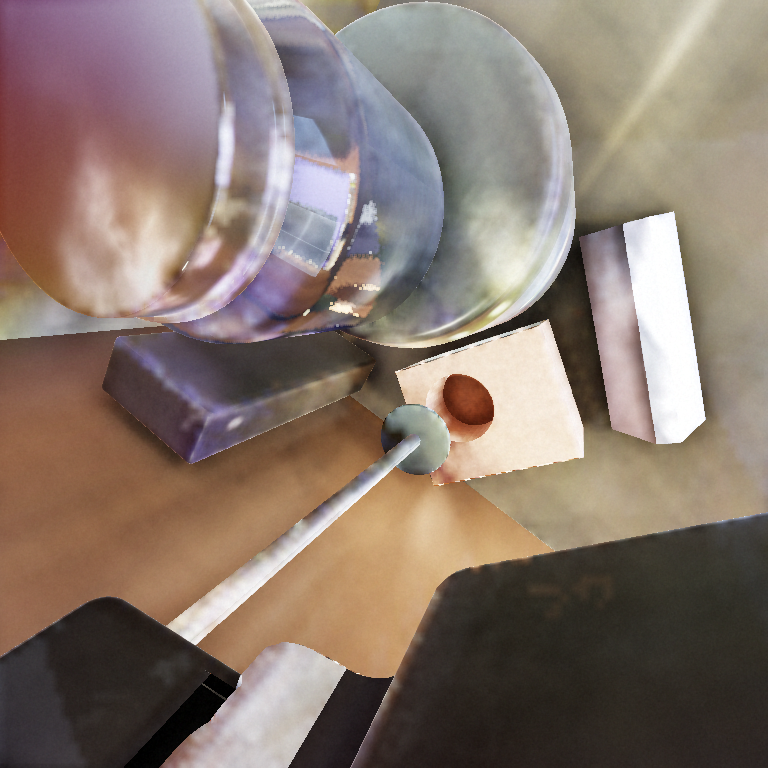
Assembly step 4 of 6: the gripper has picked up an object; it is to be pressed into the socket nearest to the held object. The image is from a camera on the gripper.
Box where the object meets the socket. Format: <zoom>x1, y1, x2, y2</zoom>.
<zoom>250, 280, 540, 570</zoom>
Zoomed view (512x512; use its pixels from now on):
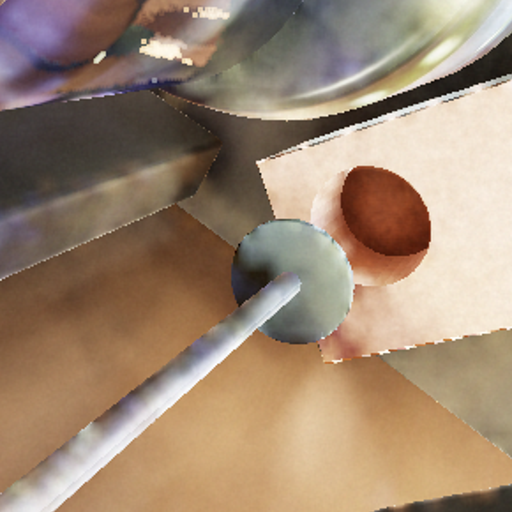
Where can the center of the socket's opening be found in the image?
(368,227)
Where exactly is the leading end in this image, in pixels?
(292,280)
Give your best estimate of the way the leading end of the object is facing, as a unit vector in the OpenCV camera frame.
[0.40, -0.17, 0.90]
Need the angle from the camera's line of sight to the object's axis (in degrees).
26°
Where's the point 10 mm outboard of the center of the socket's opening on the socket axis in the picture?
(357,237)
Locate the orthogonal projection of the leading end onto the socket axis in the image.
(327,265)
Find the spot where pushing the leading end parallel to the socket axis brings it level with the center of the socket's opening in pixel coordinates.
(338,240)
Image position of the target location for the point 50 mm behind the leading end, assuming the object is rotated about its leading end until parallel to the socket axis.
(179,378)
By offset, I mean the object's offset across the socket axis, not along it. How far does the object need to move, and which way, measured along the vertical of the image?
4 mm toward the top
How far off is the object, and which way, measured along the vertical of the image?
4 mm toward the bottom
